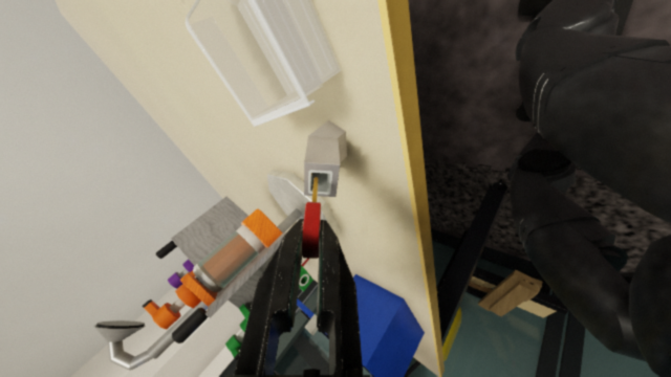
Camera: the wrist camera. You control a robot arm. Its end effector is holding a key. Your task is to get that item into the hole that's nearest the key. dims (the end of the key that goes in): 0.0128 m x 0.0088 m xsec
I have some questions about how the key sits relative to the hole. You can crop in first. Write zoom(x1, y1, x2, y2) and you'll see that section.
zoom(250, 150, 360, 260)
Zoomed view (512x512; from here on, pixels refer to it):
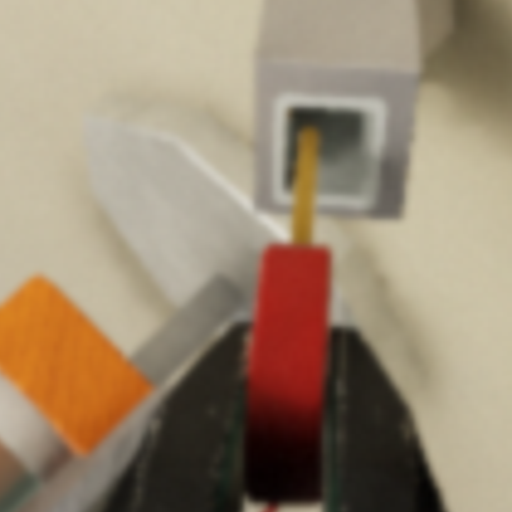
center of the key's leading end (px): (309, 144)
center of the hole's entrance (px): (328, 153)
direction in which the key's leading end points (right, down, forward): [-0.01, -0.66, 0.75]
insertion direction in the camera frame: [-0.03, -0.63, 0.77]
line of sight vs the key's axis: 40°
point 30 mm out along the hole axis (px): (322, 284)
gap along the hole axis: 0.9 mm
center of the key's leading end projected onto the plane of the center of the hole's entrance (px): (310, 140)
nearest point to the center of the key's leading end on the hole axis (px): (328, 157)
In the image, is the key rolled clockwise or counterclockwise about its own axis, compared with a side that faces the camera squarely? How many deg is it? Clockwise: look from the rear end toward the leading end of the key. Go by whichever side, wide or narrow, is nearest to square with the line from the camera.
3° counterclockwise
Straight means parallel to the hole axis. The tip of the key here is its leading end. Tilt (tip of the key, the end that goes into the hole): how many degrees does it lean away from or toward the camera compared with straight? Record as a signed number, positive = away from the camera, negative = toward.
-2°
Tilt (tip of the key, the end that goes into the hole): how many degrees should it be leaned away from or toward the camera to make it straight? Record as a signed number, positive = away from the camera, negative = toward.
2°
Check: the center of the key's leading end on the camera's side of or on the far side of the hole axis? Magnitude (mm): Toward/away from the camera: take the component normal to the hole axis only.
2.4 mm to the camera's side
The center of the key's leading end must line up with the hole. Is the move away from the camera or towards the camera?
away
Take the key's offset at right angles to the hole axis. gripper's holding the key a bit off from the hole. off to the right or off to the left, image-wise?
to the left
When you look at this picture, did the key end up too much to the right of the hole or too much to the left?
left
